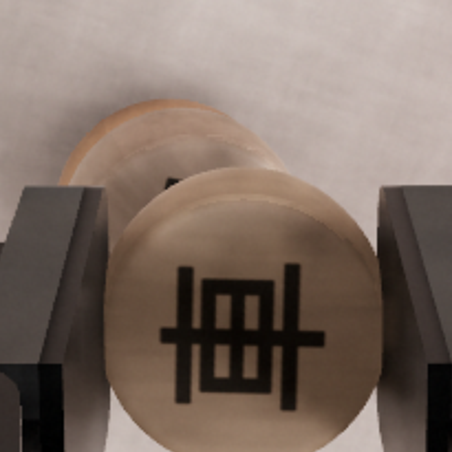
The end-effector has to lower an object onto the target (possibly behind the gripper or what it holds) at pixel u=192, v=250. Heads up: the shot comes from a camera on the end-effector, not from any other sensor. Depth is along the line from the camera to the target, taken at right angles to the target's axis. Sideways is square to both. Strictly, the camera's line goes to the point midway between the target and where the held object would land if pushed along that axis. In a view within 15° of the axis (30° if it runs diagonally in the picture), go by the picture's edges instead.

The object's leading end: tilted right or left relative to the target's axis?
Right
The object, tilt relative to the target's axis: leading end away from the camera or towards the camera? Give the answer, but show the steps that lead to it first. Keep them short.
Leading end at (243, 296)
10 mm back along its center line: (243, 334)
If it were straight, that would be at (269, 343)
The difference has a component of 18.6 px towards the camera
At about 10.71 px/mm, that's 18.6 / 10.71 = 1.7 mm
Its rear end leans asin(1.7 / 10) = 10° that way, so its leading end points away from the camera
=> Away
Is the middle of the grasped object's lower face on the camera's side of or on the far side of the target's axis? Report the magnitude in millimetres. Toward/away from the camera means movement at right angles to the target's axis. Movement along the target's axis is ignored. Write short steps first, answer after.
Leading end at (243, 296), target at (192, 250)
Gap along the axis ≈ 22.3 mm
Pushed straight on, it lands at (195, 209)
Its miss has a component of 34.7 px towards the camera
Scale that way ≈ 9.1 px/mm
Offset = 34.7 / 9.1 = 3.8 mm
=> Camera's side, 3.8 mm
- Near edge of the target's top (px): (139, 150)
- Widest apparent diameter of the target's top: 242 px
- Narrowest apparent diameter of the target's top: 218 px
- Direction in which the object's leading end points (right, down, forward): [0.00, -0.14, 0.99]
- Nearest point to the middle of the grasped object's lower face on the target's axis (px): (239, 342)
